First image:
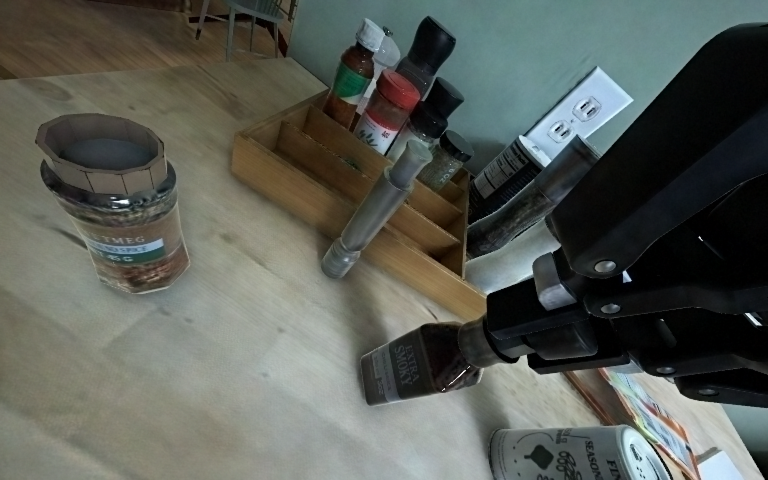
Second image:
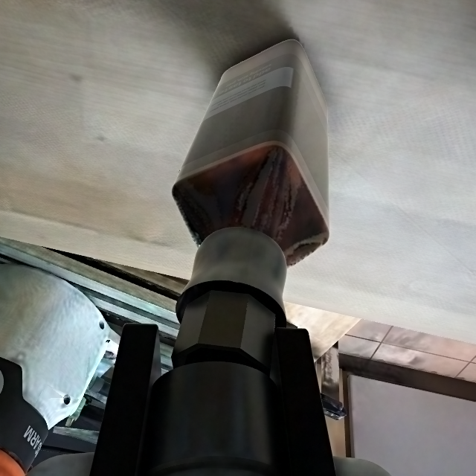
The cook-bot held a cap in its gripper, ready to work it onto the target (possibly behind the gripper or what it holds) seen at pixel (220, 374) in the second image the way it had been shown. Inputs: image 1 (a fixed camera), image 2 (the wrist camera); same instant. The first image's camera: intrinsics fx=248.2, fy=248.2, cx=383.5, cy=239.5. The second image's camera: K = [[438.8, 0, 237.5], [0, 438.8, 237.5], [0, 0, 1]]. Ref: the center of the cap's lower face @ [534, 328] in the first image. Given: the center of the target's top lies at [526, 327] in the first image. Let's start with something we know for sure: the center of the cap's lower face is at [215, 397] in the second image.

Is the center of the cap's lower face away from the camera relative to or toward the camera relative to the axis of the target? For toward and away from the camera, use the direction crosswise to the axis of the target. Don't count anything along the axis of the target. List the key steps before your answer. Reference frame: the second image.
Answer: The second image: leading end at [215, 397], target at [220, 374]
The first image: leading end at [534, 328], target at [526, 327]
Let g be the gap along the axis, d the offset away from the second image's camera, and s the offset to the right in the second image
s ≈ -0.1 mm
In the second image it looks 4.7 mm out along the axis: 0.86 g + 0.5 d = 4.7
In the first image it looks 2.8 mm out along the axis: 0.87 g - 0.33 d + 0.36 s = 2.8
Solving: g = 4.1 mm, d = 2.3 mm
So: away
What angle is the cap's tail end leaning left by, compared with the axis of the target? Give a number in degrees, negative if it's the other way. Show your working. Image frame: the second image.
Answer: Leading end at [215, 397]
10 mm back along its center line: [214, 446]
If it were straight, that would be at [205, 445]
The difference has a component of 8.7 px right
At about 5.22 px/mm, that's 8.7 / 5.22 = 1.7 mm
Its tail end leans asin(1.7 / 10) = 10° that way, so its leading end points left
So: -10
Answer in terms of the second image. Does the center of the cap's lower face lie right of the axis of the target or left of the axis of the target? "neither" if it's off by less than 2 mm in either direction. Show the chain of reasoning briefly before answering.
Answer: Leading end at [215, 397], target at [220, 374]
Gap along the axis ≈ 4.1 mm
Pushed straight on, it lands at [218, 379]
Its miss has a component of 0.3 px left
Scale that way ≈ 4.68 px/mm
Offset = 0.3 / 4.68 = 0.1 mm
So: neither
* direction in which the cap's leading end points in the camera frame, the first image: [-0.62, 0.45, 0.64]
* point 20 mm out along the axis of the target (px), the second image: [200, 473]
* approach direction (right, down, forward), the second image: [0.15, -0.66, 0.74]
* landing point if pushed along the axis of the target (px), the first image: [527, 330]
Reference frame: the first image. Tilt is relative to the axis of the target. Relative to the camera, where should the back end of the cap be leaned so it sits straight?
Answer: Toward the camera
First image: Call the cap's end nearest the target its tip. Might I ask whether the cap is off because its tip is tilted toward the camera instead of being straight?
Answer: Yes
